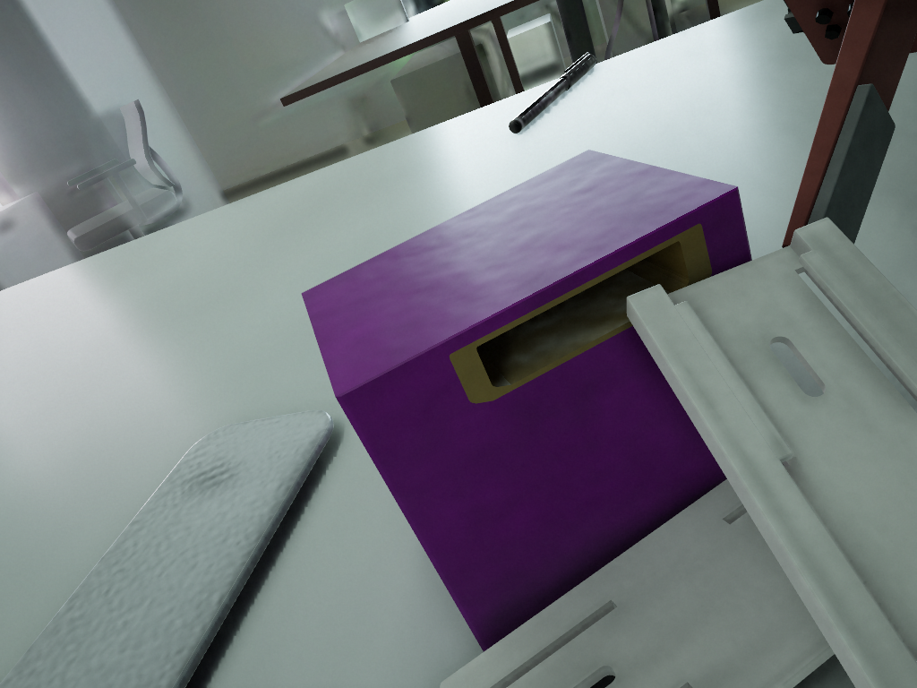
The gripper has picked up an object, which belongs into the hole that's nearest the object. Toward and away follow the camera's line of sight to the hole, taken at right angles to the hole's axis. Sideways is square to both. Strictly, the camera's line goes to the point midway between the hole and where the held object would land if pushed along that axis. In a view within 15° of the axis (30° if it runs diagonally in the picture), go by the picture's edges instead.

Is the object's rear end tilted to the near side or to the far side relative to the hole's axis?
Far side
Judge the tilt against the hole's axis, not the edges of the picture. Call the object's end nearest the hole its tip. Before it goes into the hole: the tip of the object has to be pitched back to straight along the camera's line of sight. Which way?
Away from the lens
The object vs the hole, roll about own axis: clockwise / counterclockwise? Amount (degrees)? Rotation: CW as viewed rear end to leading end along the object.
Clockwise, 1°
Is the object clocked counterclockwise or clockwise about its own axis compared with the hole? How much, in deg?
Clockwise, 1°
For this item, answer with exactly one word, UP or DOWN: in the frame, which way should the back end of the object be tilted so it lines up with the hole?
UP
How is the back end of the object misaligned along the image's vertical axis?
Tilted down
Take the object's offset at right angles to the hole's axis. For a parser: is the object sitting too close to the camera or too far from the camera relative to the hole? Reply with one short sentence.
It is too far from the camera.
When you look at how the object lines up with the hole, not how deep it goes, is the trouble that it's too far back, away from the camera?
Yes
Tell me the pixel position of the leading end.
[725, 267]
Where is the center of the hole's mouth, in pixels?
[587, 316]
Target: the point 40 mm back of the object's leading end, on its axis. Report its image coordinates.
[862, 444]
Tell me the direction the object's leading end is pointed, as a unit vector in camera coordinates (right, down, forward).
[-0.31, -0.75, 0.58]
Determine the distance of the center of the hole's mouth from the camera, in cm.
13.2 cm
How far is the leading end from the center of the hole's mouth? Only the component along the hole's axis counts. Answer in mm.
4.7 mm
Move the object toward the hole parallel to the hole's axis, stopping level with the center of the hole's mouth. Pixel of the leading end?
[709, 260]
